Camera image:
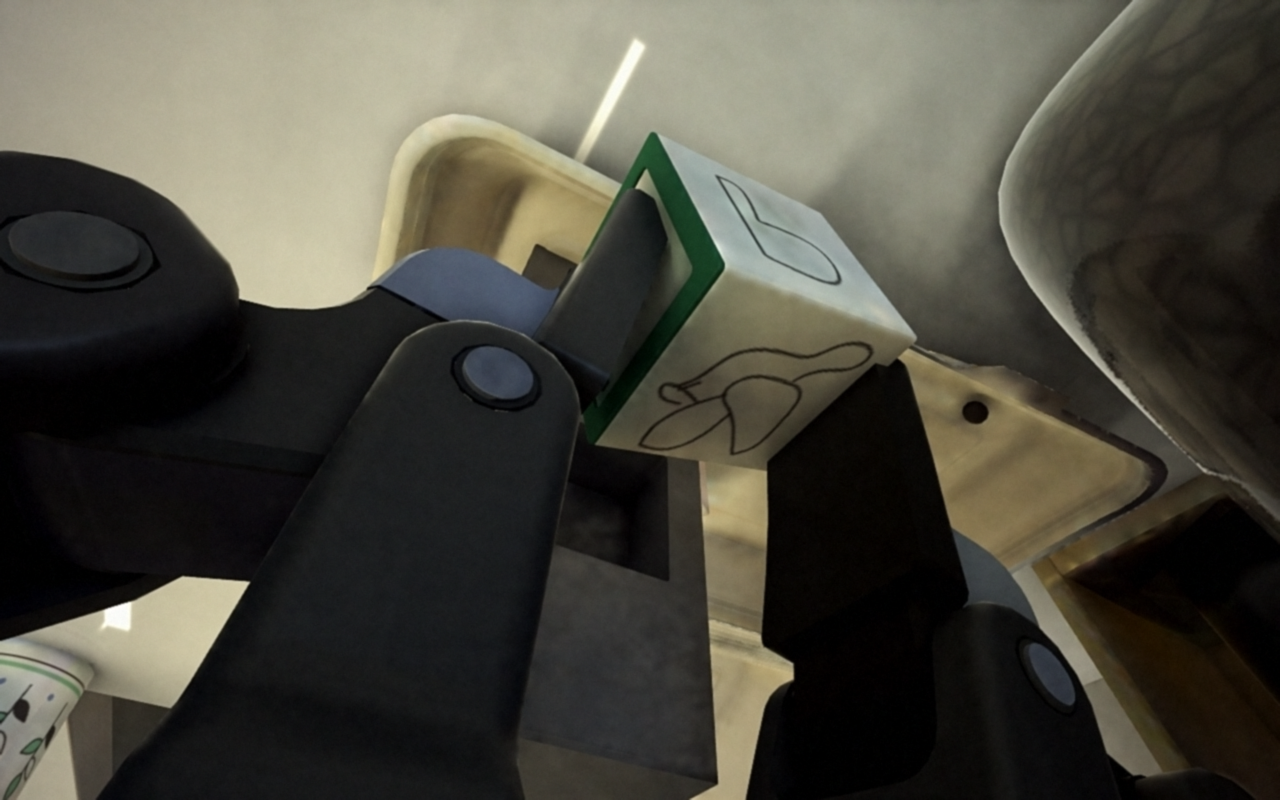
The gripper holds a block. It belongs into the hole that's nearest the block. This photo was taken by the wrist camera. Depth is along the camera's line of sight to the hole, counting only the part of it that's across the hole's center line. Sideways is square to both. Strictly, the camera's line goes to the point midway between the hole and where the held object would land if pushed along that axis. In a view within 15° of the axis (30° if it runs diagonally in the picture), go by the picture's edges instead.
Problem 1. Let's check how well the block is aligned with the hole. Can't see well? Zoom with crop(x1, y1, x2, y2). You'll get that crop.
crop(200, 120, 870, 790)
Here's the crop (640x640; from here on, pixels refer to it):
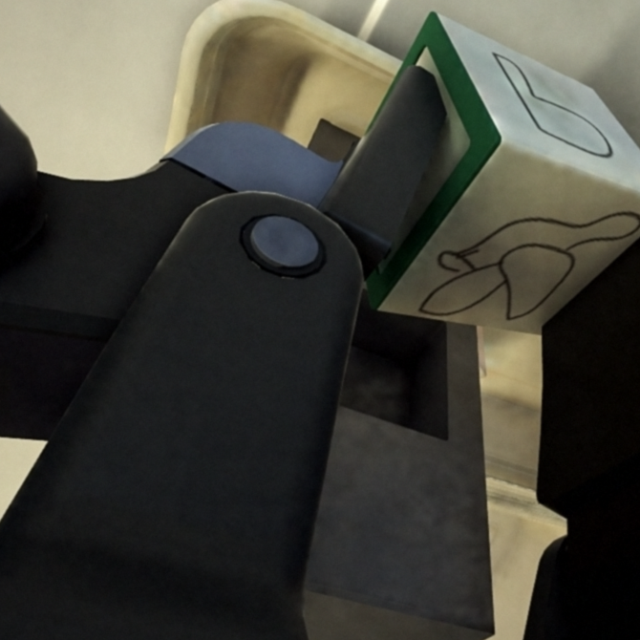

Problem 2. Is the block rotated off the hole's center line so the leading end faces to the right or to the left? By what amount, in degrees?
2 deg left

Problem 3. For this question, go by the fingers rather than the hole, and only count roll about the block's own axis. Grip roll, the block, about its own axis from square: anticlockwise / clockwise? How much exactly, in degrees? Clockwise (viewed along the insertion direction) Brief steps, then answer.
Across its leading end, its midline runs from (354, 234) to (516, 270)
Square in the fingers, that would run from (357, 205) to (522, 299)
So it's rolled about 26° anticlockwise
=> 26 deg anticlockwise

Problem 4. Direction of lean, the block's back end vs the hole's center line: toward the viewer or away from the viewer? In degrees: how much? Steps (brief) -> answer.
If it were straight, the block would be seen about 58° from end-on
It's seen about 56° from end-on
Its back end leans 58 - 56 = 2° toward the viewer, so its leading end points away from the viewer
=> 2 deg toward

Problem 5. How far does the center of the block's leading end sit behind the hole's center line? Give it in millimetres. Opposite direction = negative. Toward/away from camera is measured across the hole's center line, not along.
+0.3

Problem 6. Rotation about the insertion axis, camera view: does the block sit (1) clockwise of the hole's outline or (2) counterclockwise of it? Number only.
2

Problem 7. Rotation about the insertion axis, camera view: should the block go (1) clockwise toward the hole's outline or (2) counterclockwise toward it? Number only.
1

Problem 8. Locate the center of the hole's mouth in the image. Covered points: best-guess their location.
(373, 347)

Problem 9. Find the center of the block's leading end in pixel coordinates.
(442, 254)

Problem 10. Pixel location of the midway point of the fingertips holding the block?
(509, 195)

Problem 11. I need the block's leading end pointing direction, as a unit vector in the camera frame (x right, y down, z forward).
[-0.48, 0.64, 0.60]

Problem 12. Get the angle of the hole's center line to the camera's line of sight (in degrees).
45

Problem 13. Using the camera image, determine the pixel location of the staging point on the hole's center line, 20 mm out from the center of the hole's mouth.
(421, 278)

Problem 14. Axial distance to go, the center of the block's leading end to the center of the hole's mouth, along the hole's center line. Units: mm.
26.2 mm

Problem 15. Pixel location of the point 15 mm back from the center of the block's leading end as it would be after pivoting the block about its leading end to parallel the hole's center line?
(490, 183)

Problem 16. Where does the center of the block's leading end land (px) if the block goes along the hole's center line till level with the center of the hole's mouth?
(377, 348)
